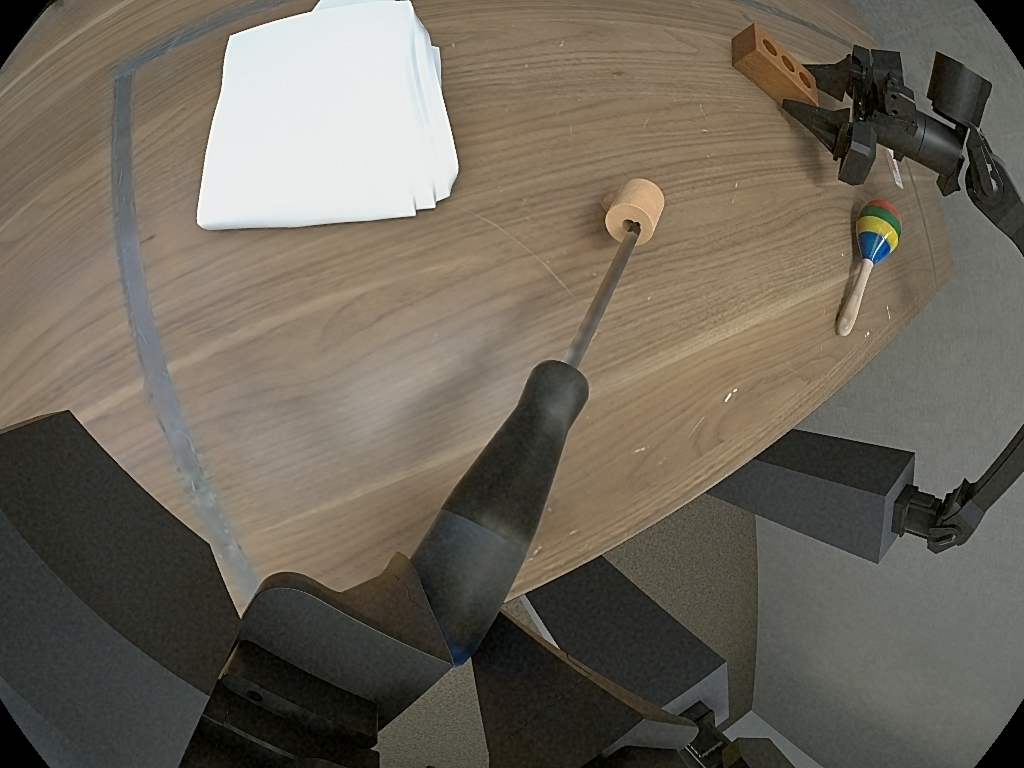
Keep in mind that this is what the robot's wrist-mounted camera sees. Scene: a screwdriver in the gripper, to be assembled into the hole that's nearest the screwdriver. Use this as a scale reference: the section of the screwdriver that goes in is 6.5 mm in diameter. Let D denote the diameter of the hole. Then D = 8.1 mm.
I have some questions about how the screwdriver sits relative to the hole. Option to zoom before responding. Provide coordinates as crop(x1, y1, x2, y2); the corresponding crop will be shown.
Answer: crop(580, 170, 680, 270)
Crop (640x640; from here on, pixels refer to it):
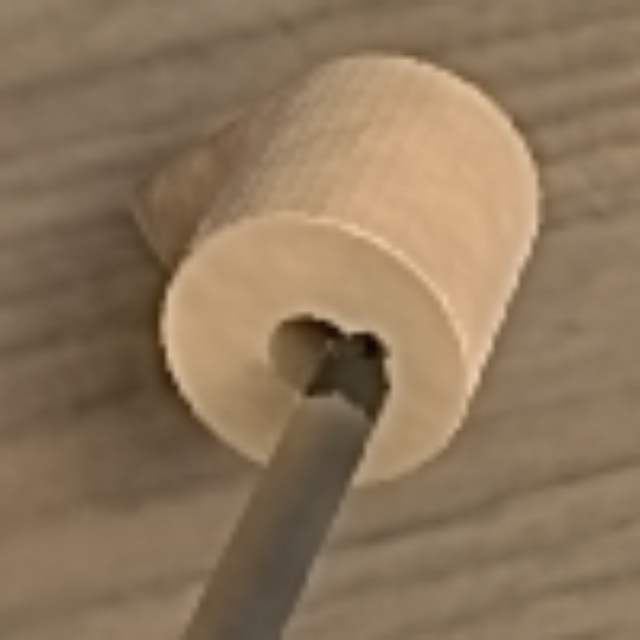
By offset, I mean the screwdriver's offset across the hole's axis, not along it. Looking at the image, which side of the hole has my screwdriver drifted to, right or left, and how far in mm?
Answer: Right, 3.9 mm
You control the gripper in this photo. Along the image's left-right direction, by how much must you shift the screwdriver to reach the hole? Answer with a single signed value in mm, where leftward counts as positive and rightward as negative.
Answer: +3.9 mm
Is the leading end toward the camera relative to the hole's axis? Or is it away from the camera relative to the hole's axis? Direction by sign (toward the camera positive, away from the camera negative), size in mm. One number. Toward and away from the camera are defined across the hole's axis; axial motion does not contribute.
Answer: +4.8
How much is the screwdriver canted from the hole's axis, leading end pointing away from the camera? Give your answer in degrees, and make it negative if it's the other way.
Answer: 0
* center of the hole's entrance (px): (312, 355)
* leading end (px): (370, 341)
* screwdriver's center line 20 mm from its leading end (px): (310, 470)
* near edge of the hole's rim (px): (329, 321)
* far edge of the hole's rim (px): (297, 389)
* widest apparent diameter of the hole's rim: 95 px
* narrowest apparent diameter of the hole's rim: 74 px
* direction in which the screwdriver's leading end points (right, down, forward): [0.44, -0.77, 0.46]
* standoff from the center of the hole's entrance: 0.9 mm
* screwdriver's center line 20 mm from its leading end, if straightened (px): (310, 469)
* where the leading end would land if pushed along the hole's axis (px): (373, 336)
